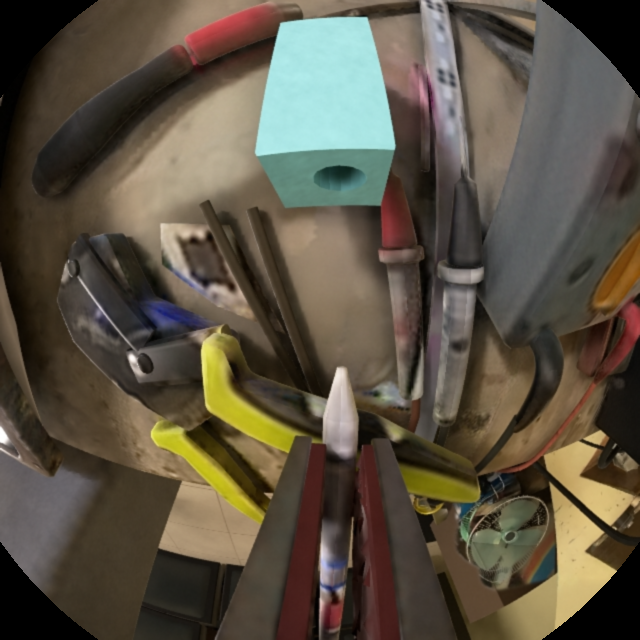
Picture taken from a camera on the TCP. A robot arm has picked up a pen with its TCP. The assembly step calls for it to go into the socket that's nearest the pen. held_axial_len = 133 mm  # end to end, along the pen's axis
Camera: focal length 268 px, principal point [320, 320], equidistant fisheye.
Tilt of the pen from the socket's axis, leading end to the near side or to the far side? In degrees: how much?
1.5° to the far side

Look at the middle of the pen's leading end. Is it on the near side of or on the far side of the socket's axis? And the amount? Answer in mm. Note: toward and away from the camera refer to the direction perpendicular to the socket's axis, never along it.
9.4 mm to the far side

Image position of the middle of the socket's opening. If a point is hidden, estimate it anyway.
[339, 179]

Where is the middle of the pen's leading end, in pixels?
[341, 366]

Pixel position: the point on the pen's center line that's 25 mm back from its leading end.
[338, 476]

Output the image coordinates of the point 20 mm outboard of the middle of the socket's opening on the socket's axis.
[341, 284]

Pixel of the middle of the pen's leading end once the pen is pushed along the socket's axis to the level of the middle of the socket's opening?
[341, 201]
